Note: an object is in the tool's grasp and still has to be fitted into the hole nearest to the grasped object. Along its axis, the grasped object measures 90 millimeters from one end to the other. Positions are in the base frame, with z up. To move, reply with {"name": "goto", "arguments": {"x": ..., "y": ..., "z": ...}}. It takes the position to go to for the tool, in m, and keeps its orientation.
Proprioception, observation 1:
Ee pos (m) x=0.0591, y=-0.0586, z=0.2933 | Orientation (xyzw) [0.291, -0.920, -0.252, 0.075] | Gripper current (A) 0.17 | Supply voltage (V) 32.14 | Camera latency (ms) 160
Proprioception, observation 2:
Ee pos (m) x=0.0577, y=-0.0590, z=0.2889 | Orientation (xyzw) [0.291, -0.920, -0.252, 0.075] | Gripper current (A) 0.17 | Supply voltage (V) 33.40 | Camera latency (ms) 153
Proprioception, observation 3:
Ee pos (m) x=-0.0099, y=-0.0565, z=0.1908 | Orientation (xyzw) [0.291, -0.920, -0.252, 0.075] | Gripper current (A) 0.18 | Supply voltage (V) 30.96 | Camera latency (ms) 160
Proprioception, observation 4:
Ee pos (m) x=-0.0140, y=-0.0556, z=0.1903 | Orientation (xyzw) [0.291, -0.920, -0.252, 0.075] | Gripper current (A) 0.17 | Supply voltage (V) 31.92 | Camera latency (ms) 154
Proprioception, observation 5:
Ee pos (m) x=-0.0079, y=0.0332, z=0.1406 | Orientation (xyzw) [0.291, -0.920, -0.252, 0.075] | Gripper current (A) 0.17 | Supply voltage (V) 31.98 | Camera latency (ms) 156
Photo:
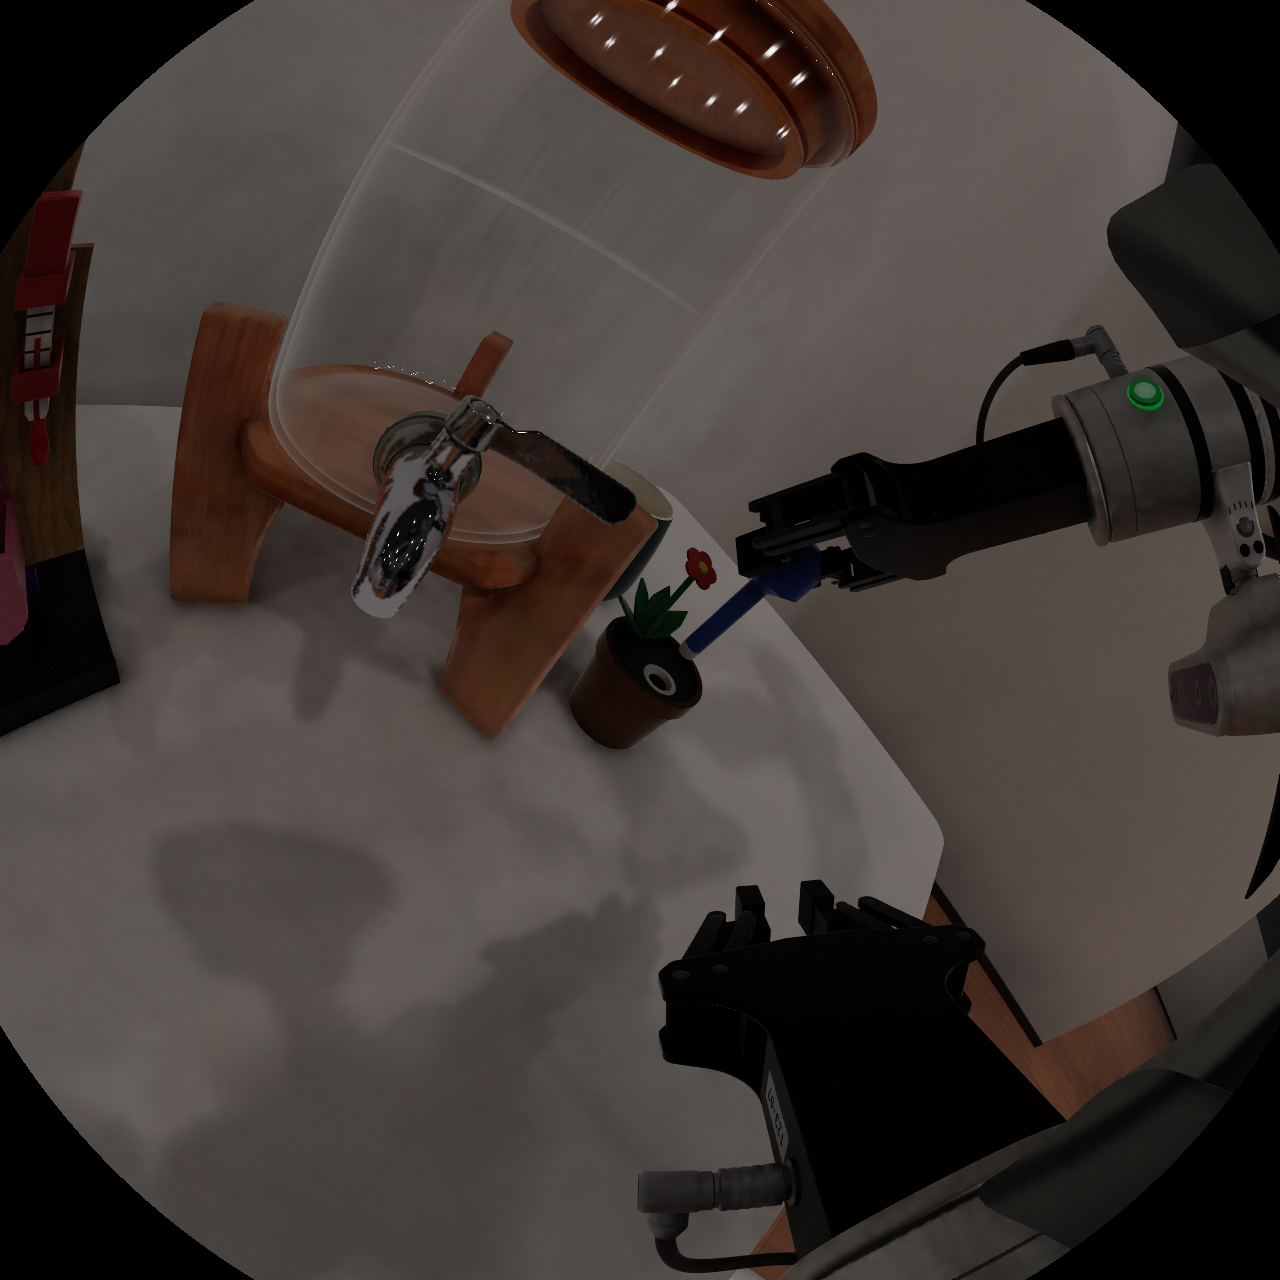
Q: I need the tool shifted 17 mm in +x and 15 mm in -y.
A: {"name": "goto", "arguments": {"x": 0.0091, "y": 0.0182, "z": 0.1406}}
